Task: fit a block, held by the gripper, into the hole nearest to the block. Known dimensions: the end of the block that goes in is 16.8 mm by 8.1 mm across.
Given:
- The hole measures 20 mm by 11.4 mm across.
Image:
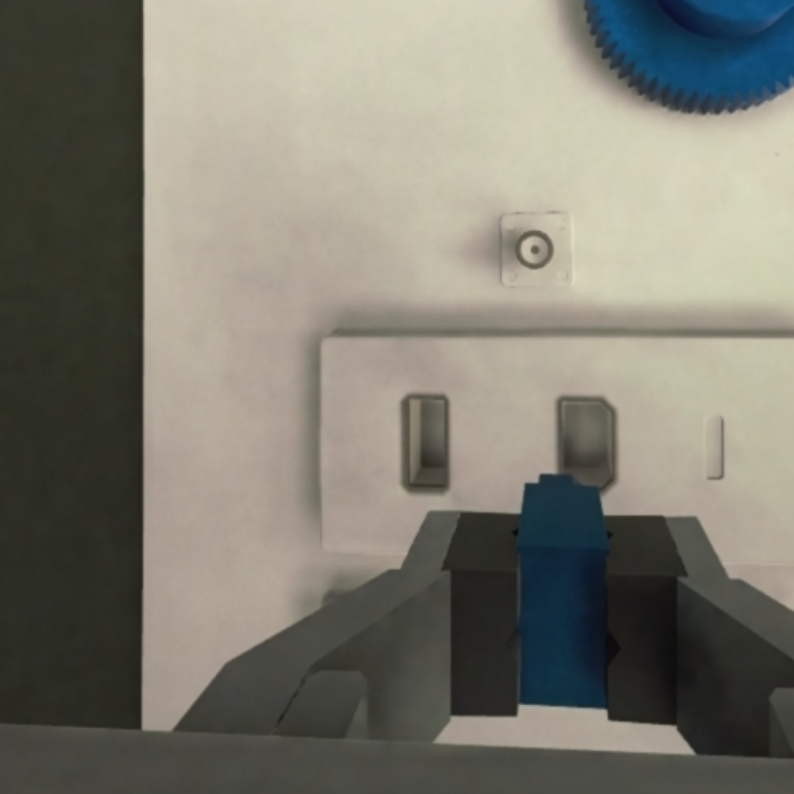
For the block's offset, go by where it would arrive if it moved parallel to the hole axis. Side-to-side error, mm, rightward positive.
-6.3 mm
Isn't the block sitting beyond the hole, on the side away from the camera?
Yes
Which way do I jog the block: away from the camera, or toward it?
toward
